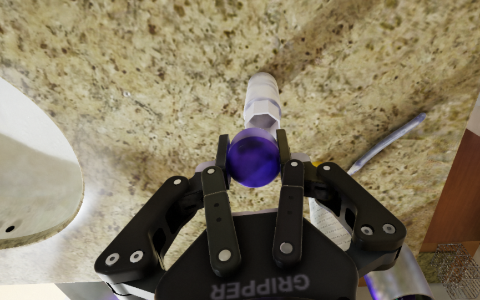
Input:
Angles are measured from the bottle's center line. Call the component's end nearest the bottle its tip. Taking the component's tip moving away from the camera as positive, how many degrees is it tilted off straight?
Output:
14°
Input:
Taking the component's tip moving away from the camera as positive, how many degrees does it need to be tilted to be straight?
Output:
-14°
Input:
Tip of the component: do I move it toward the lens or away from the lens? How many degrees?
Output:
Toward the lens, 14°
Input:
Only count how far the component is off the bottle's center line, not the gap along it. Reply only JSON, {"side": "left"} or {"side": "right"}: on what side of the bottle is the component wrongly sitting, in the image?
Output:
{"side": "left"}
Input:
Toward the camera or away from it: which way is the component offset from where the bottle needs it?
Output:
Away
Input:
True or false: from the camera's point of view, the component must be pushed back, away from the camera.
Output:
False
